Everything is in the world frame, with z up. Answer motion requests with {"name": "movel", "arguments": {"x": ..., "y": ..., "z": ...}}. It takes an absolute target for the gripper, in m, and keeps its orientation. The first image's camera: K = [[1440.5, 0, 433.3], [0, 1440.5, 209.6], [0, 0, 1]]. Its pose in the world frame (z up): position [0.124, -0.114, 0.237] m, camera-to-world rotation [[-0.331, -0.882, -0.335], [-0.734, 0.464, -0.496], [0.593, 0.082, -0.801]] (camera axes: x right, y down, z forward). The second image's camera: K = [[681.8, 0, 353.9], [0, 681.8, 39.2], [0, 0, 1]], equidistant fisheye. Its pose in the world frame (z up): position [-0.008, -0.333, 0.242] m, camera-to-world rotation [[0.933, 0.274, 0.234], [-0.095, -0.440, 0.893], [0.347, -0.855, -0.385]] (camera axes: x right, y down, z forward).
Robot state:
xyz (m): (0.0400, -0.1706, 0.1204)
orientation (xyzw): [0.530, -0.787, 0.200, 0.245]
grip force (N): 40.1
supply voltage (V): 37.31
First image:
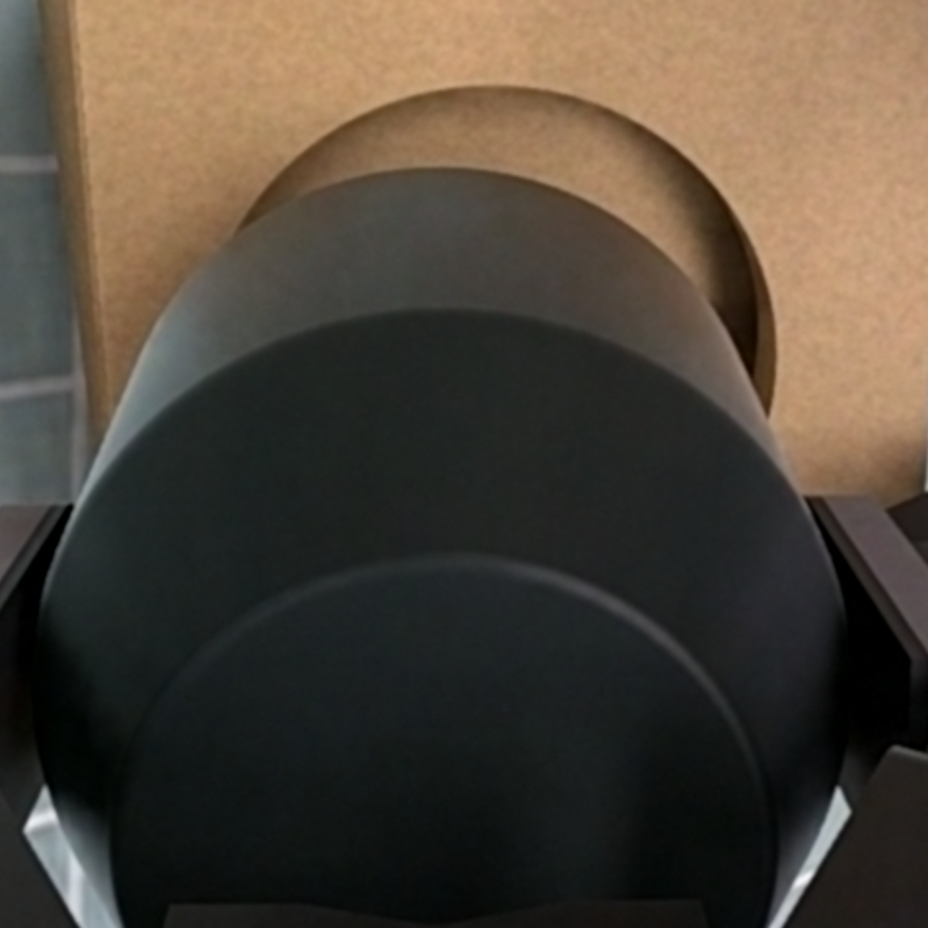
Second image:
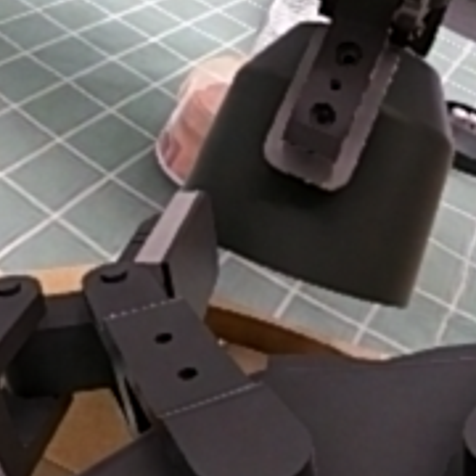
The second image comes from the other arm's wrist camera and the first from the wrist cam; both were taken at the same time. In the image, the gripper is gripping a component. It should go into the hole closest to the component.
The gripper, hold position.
{"name": "movel", "arguments": {"x": 0.0400, "y": -0.1706, "z": 0.1204}}
